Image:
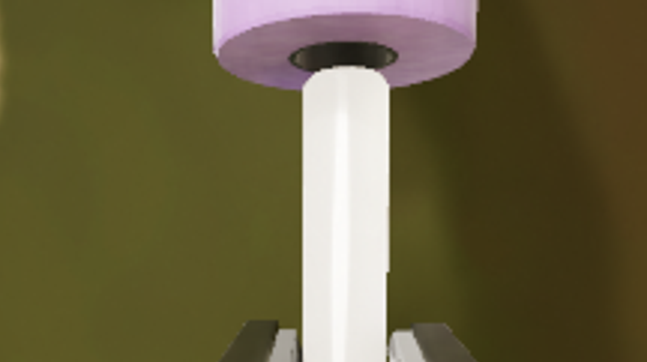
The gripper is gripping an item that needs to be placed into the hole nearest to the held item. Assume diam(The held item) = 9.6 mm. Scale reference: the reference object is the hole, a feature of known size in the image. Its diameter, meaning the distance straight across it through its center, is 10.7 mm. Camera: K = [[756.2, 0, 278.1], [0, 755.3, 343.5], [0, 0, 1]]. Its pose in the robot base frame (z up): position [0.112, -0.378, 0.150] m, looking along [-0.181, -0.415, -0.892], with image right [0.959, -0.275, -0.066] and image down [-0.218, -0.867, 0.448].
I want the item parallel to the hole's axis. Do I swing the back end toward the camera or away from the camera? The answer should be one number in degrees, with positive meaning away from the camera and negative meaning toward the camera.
0

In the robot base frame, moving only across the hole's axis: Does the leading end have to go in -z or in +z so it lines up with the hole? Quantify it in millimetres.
1.6 mm +z

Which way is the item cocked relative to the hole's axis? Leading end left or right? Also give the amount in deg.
0 degrees

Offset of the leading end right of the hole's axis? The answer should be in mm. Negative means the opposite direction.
0.3

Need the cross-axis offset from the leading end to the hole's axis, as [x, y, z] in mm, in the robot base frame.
[-0.2, 0.7, 1.6]

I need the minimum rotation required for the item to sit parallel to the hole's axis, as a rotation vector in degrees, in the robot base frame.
[0, 0, 0]
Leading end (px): [345, 77]
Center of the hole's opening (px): [343, 58]
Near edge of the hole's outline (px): [343, 43]
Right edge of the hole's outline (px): [392, 57]
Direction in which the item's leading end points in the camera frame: [0.00, -1.00, -0.07]
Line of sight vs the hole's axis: 73 degrees
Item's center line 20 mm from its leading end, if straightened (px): [345, 256]
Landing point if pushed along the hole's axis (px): [346, 63]
